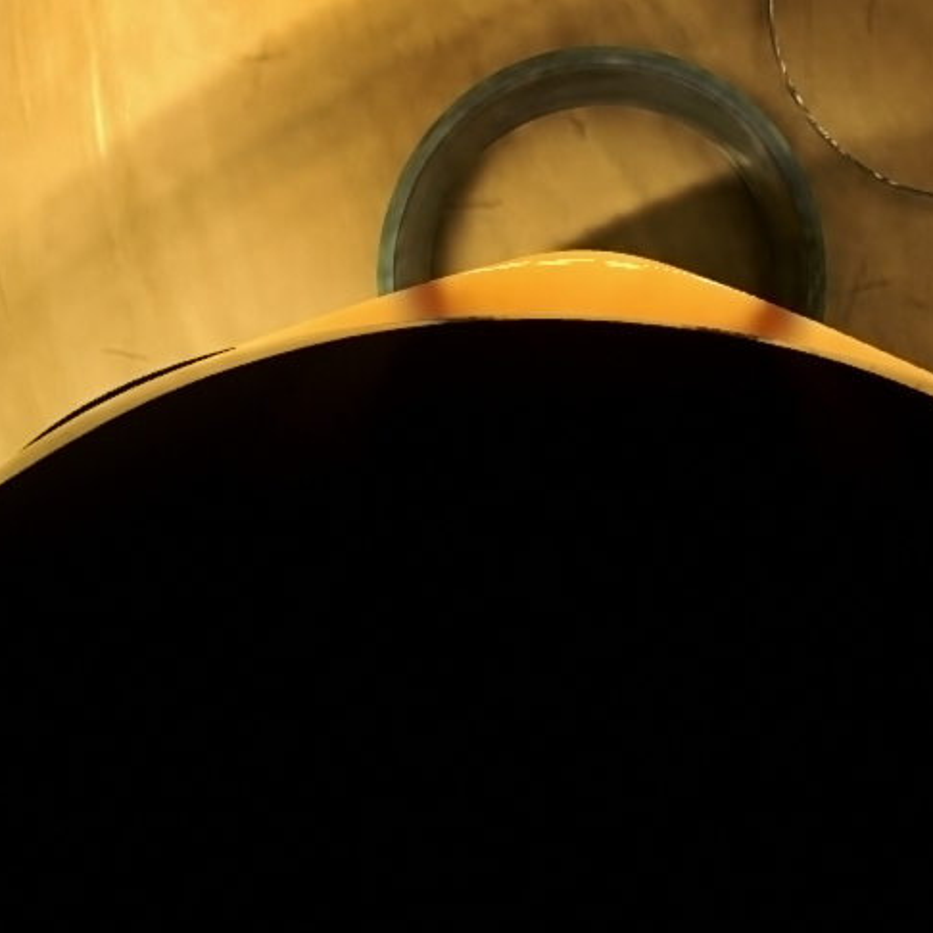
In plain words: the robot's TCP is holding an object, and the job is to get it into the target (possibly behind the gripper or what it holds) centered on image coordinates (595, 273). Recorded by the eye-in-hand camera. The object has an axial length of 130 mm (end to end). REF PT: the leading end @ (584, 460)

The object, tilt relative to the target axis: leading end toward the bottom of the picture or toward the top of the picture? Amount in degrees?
1° up
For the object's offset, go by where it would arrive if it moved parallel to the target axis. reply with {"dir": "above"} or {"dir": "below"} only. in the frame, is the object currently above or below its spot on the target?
{"dir": "below"}
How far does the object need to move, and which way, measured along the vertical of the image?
31.6 mm toward the top
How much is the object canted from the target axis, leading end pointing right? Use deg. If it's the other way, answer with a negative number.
-6
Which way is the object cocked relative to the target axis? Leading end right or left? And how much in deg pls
6° left
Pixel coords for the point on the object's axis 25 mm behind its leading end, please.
(582, 517)
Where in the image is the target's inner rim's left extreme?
(392, 273)
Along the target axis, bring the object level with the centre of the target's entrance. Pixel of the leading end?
(588, 449)
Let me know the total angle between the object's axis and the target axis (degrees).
6
